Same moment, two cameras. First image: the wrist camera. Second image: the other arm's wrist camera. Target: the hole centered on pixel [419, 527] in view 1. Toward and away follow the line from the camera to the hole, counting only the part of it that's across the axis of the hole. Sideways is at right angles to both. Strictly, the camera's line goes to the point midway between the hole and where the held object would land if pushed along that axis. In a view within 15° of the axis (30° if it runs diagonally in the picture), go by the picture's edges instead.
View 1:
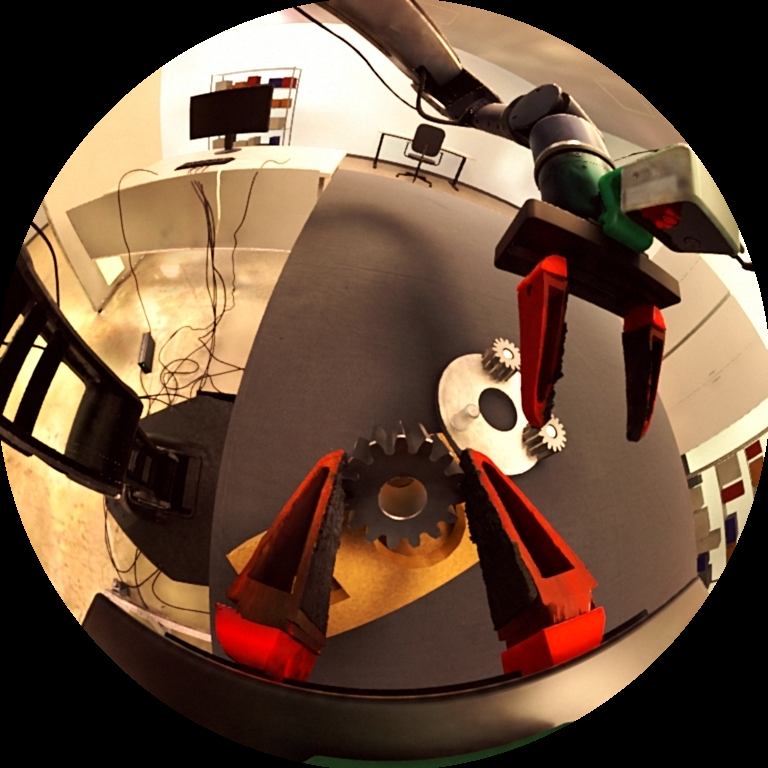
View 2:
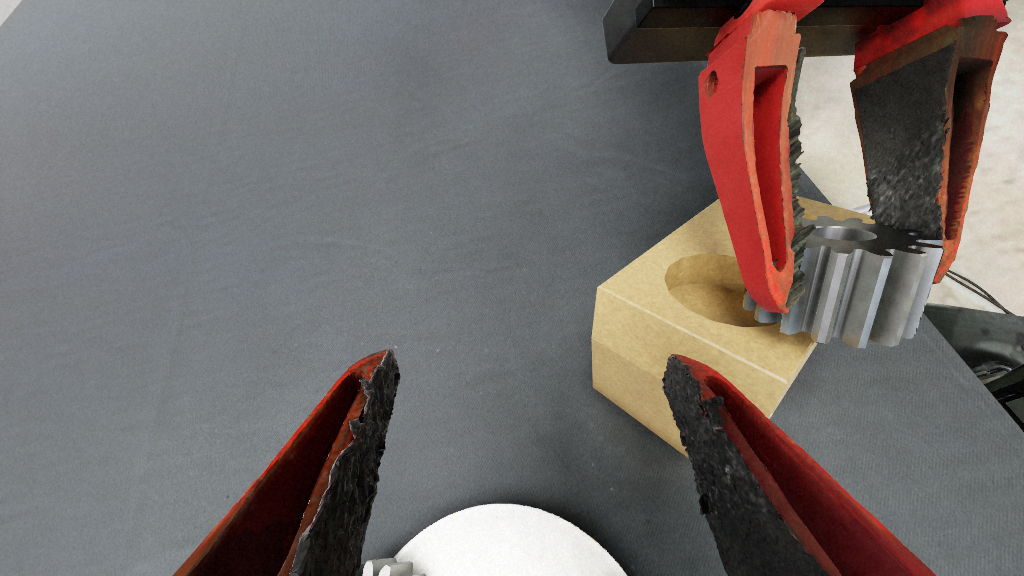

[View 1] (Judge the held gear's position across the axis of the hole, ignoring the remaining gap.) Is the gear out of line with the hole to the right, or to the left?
left
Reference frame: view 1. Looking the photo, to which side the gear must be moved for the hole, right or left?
Right
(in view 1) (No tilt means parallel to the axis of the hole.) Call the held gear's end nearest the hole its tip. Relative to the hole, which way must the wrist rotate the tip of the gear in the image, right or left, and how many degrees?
Left, 2 degrees
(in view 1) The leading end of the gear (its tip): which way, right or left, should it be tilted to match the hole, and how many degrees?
Left, 2°
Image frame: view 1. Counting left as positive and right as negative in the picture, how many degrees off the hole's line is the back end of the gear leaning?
2°
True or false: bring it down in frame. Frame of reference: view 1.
True
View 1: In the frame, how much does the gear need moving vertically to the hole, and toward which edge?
28 mm, toward the bottom edge
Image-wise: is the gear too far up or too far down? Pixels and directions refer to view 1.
Too far up
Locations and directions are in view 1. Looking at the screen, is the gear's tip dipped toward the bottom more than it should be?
No
